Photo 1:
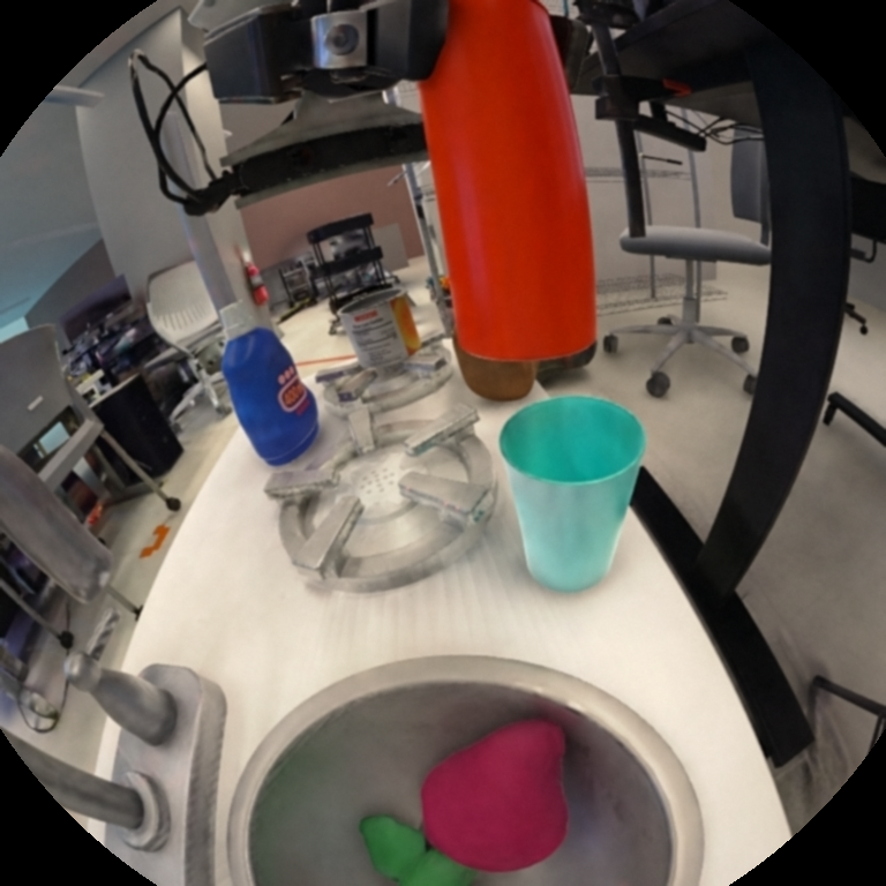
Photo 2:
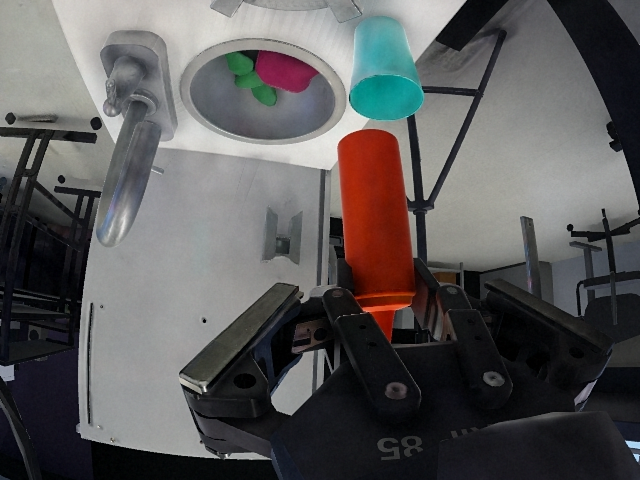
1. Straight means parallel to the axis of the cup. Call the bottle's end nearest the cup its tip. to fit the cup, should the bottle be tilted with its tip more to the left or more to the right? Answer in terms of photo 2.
right
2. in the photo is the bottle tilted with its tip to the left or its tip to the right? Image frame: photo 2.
left
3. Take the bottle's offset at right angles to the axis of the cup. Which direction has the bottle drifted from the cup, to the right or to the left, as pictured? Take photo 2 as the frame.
It has drifted to the left.
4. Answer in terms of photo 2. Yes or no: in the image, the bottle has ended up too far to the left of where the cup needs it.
Yes
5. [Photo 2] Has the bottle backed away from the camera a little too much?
No
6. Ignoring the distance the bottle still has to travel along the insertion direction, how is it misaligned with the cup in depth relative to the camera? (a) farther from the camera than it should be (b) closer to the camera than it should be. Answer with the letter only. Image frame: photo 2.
b
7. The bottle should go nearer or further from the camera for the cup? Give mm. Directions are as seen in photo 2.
Further, 2.6 mm.
